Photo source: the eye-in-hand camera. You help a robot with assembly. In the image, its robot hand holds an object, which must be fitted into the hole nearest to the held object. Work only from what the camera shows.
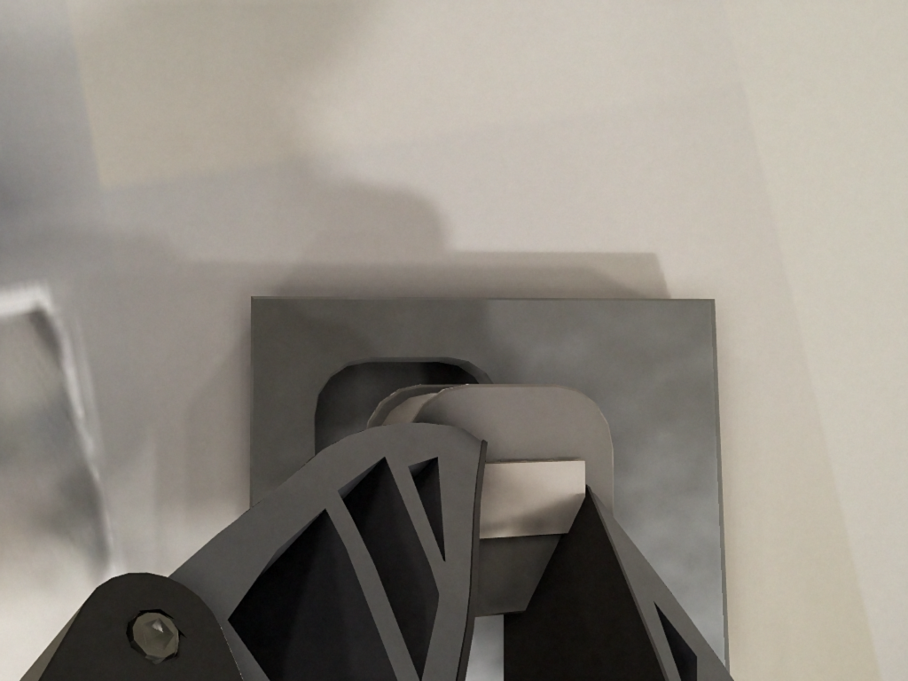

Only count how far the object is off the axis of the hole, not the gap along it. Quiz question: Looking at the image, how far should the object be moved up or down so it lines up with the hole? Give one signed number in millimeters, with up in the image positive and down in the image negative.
+3 mm
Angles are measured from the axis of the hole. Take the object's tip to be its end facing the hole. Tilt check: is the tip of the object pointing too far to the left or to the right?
left
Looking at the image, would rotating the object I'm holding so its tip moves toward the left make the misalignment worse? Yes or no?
Yes
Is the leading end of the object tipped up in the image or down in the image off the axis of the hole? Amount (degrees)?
up, 2°
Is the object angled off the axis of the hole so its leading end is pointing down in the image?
no
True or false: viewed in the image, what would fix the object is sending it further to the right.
False
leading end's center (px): (457, 481)
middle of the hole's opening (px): (410, 452)
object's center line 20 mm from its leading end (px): (514, 498)
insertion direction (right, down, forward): [-0.14, 0.09, 0.99]
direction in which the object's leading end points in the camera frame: [-0.33, 0.05, 0.94]
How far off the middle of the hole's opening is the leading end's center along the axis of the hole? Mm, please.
Unclear from nearly end-on: about 11 to 27 mm. A look from the side would help.
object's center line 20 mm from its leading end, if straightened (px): (481, 492)
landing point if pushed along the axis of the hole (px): (435, 471)
